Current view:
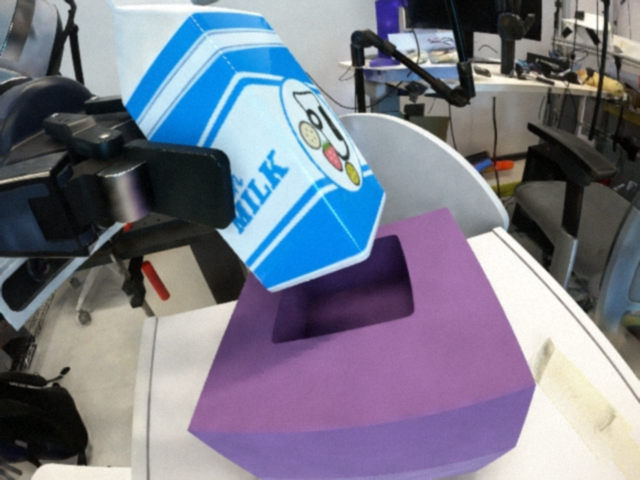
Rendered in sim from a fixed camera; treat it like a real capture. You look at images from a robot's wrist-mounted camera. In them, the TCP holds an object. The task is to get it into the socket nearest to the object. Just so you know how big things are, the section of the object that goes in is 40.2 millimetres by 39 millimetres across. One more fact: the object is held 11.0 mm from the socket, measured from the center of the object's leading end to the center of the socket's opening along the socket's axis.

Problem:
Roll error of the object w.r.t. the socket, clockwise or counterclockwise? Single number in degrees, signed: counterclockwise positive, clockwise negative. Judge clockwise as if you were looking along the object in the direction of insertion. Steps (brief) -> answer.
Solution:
Across its leading end, its midline runs from (291, 261) to (381, 223)
Matched to the socket, that would run from (287, 267) to (381, 217)
So it's rolled about 13° clockwise
Final answer: -13
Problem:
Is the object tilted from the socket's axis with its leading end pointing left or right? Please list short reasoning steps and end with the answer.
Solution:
Leading end at (332, 244)
50 mm back along its center line: (241, 120)
If it were straight, that would be at (270, 102)
The difference has a component of 34.9 px left
At about 3.39 px/mm, that's 34.9 / 3.39 = 10.3 mm
Its back end leans asin(10.3 / 50) = 12° that way, so its leading end points right
Final answer: right
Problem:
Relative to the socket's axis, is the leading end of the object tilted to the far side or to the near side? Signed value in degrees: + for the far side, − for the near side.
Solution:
-7
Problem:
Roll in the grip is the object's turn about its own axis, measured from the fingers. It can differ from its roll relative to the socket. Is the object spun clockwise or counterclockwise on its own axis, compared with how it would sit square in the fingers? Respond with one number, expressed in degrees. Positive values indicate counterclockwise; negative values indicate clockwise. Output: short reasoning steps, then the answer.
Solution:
Across its leading end, its midline runs from (291, 261) to (381, 223)
Square in the fingers, that would run from (291, 260) to (381, 223)
So it's rolled about 0°
Final answer: 0
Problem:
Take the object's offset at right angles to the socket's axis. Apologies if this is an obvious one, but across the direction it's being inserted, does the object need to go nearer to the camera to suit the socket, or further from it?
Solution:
nearer
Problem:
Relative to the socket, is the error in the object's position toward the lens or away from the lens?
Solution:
Away from the lens
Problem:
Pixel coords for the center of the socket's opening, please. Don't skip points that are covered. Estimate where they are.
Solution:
(341, 283)
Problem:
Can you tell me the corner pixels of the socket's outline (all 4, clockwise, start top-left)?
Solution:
(290, 262), (398, 231), (418, 314), (267, 345)
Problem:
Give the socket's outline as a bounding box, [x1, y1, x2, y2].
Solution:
[267, 231, 418, 345]
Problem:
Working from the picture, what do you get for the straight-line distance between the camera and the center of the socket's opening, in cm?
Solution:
10.6 cm
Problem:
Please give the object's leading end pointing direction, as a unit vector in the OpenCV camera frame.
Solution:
[0.56, 0.76, 0.33]
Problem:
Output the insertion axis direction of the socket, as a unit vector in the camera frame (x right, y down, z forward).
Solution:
[0.36, 0.81, 0.46]
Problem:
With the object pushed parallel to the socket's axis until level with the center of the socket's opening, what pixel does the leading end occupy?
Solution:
(342, 269)
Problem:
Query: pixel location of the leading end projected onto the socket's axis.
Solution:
(329, 257)
